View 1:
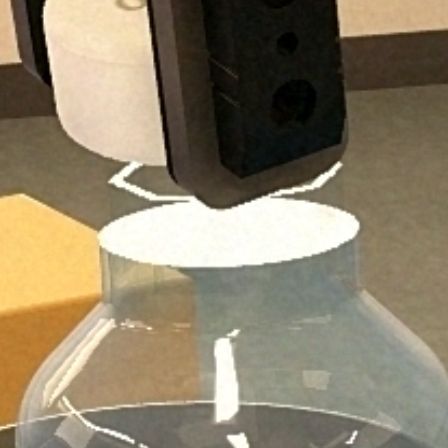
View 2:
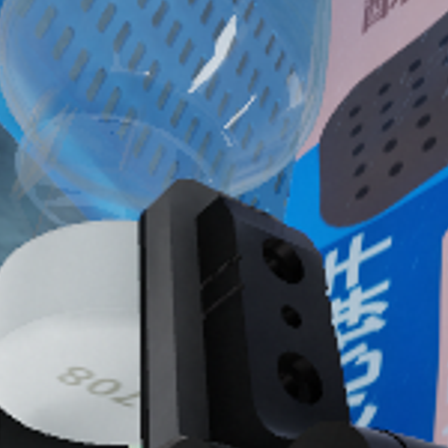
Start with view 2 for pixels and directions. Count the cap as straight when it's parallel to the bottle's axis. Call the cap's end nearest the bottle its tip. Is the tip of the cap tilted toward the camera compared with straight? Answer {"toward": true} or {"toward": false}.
{"toward": false}
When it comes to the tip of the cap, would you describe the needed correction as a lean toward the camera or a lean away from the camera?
Toward
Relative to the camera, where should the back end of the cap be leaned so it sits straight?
Away from the camera
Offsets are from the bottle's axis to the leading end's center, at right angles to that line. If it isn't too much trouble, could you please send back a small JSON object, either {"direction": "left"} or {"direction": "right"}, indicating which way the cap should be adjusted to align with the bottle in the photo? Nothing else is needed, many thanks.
{"direction": "left"}
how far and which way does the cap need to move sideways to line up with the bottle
5 mm left
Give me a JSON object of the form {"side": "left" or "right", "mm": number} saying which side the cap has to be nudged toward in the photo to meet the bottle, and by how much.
{"side": "left", "mm": 5}
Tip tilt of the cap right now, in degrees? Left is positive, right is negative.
+13°
